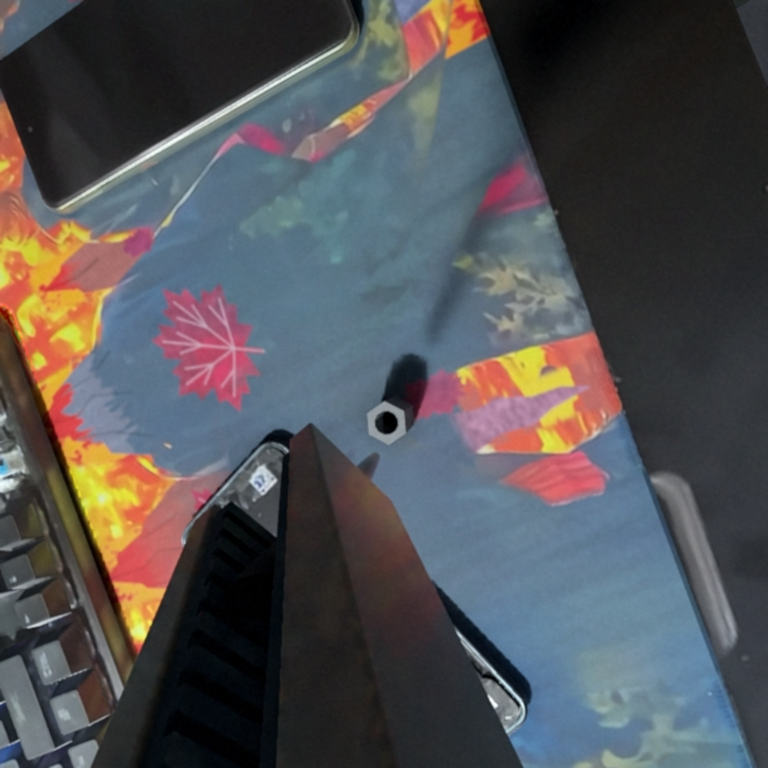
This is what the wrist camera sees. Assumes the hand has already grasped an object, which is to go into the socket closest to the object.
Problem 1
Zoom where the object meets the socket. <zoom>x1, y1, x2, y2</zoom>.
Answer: <zoom>330, 390, 430, 490</zoom>
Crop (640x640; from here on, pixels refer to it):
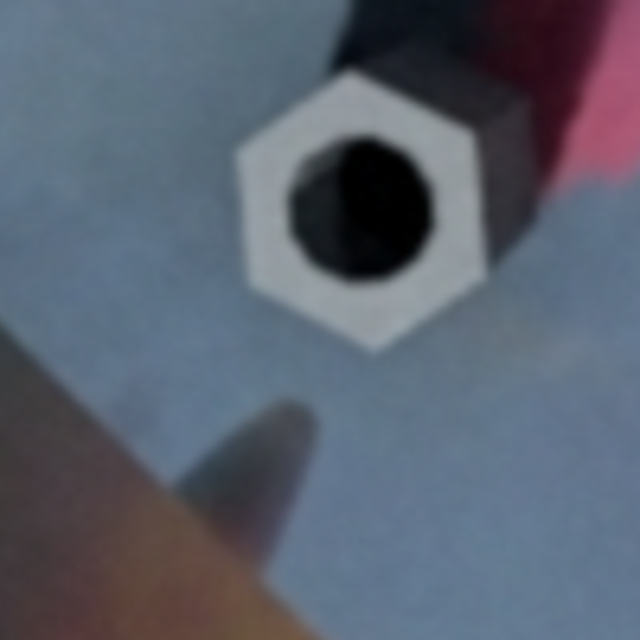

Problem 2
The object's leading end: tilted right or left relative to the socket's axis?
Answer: Left

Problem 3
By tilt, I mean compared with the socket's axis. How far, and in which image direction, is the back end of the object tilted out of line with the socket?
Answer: 7° to the right

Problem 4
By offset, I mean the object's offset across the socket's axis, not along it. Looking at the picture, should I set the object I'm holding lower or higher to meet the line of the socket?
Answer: higher

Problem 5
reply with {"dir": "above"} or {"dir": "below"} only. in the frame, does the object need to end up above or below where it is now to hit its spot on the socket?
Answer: {"dir": "above"}

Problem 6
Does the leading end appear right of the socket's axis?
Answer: Yes

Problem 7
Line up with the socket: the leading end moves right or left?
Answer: Left

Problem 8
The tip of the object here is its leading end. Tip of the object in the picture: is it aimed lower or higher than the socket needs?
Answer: lower

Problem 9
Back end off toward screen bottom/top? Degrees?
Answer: Toward screen top, 4°
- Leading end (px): (286, 432)
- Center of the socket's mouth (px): (360, 210)
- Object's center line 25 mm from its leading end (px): (221, 522)
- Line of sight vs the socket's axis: 14°
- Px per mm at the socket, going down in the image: 16.5
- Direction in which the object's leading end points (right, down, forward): [0.09, 0.01, 1.00]

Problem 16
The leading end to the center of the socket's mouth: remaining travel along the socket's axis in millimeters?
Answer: Can't tell exactly from nearly end-on: about 8 to 26 mm. A look from the side would settle it.
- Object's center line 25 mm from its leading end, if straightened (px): (157, 555)
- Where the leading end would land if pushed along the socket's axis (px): (375, 348)
